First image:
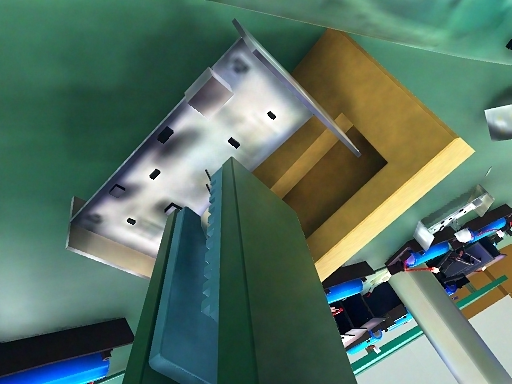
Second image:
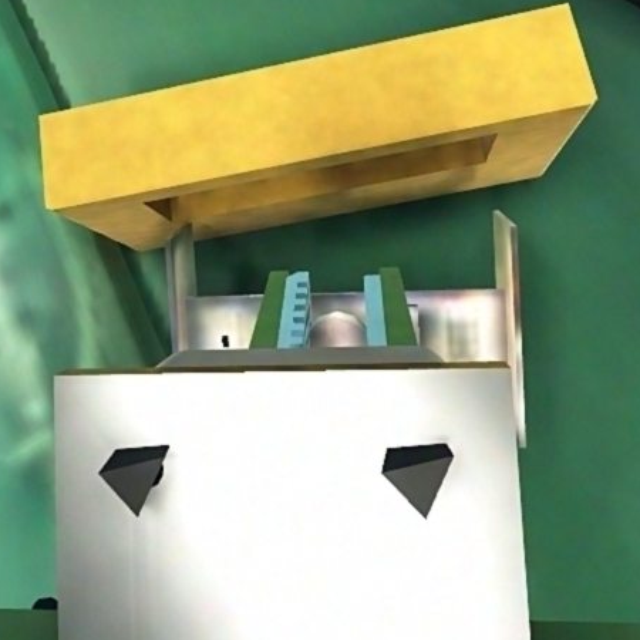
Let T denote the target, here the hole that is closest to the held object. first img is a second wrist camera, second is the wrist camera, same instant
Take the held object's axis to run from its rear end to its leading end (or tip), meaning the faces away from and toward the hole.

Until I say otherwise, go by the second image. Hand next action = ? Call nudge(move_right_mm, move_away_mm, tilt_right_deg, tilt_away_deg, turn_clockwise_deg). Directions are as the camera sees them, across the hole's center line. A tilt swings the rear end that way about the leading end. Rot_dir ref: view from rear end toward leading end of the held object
nudge(-1.7, -3.2, 7, -21, 0)
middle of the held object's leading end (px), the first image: [260, 209]
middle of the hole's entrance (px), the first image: [285, 215]
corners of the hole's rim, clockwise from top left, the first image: [341, 112], [388, 162], [235, 305], [209, 254]
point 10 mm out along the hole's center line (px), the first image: [266, 213]
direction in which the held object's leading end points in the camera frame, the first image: [0.66, 0.44, 0.61]
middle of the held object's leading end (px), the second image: [336, 224]
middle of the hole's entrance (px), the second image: [320, 182]
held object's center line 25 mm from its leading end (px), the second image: [343, 340]
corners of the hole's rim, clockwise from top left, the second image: [142, 202], [497, 133], [485, 162], [172, 222]
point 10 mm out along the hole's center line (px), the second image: [329, 228]
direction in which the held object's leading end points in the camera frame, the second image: [-0.06, -1.00, -0.06]
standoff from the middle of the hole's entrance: 8.8 mm
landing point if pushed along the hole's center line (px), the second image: [329, 184]
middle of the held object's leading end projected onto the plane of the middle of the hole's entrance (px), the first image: [277, 211]

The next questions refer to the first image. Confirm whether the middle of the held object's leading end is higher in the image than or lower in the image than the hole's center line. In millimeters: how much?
higher, 1.1 mm

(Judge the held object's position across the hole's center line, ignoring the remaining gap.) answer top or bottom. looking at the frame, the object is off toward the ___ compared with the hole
top

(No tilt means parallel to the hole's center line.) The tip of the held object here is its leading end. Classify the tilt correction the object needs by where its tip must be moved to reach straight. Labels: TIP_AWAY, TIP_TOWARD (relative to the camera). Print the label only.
TIP_AWAY

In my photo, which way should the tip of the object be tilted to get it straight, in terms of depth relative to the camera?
Away from the camera

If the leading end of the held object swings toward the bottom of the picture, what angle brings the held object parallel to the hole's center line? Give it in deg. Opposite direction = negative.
-20.1
